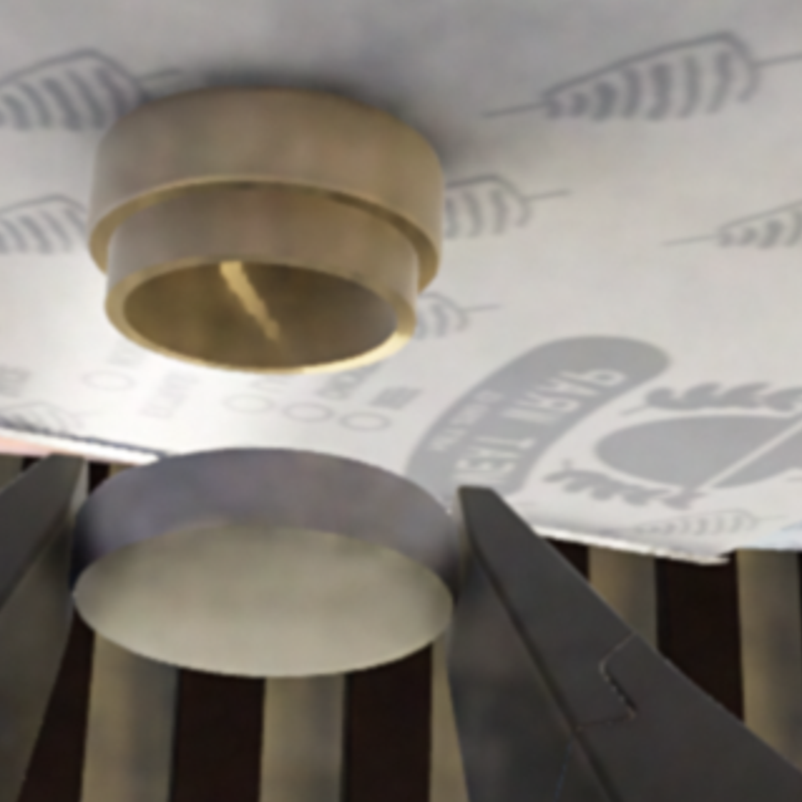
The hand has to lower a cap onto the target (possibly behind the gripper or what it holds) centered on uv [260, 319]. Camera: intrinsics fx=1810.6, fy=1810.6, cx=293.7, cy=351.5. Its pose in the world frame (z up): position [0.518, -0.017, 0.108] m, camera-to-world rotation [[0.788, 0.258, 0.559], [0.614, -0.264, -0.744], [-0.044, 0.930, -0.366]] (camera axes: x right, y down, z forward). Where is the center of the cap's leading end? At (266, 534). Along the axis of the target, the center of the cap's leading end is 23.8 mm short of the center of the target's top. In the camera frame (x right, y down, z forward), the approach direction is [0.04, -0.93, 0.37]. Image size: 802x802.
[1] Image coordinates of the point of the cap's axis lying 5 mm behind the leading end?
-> (264, 579)
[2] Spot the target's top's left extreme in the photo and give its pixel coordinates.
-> (102, 311)
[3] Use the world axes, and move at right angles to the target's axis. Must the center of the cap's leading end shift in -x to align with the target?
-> yes
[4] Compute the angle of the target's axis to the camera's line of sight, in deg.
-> 68
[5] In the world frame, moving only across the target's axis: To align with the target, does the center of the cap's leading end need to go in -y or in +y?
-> -y
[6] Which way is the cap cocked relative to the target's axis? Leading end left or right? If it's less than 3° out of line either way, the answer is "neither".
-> neither
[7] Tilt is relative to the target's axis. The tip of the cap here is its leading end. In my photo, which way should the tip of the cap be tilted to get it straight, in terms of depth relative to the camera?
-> Toward the camera
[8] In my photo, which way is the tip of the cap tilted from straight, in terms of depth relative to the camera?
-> Away from the camera
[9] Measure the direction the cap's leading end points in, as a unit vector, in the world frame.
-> [0.09, -0.14, -0.99]
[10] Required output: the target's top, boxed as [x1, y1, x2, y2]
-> [103, 254, 417, 375]
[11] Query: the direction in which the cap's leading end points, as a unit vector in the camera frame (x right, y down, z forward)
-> [0.03, -0.86, 0.51]
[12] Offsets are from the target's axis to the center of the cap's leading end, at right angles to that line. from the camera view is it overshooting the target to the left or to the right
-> to the right
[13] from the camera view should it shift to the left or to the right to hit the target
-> to the left
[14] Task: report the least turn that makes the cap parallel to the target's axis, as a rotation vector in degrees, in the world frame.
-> [8, 5, 0]
